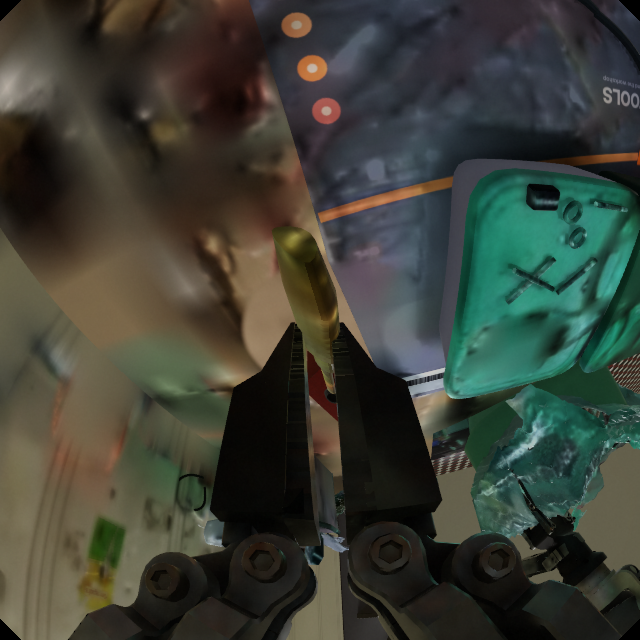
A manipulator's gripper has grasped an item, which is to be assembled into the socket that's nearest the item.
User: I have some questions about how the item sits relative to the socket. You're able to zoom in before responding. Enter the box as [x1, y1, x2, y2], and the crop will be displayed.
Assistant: [280, 350, 380, 450]
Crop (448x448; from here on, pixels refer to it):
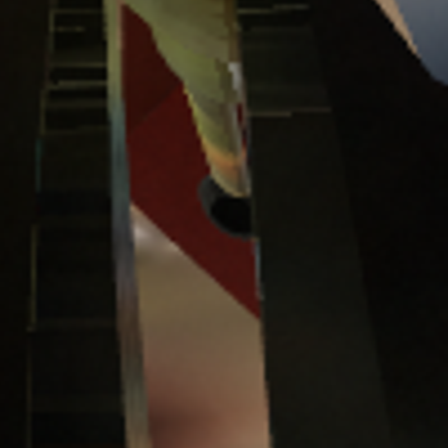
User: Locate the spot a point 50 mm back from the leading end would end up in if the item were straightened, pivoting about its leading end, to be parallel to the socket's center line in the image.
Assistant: (219, 115)
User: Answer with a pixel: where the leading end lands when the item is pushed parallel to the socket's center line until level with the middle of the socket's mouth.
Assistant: (235, 202)
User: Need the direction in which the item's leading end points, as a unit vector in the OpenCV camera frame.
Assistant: [0.08, 0.42, 0.90]
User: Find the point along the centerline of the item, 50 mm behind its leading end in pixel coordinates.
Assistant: (206, 59)
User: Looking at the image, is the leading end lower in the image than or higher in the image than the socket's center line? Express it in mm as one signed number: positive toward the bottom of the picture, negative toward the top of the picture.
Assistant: 0
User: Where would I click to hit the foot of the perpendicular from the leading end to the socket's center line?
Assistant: (228, 179)
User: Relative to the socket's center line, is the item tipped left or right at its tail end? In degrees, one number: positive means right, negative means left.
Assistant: -1
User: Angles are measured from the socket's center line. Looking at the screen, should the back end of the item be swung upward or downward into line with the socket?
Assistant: downward
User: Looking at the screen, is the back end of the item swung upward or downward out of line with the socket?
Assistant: upward
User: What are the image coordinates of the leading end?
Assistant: (230, 176)
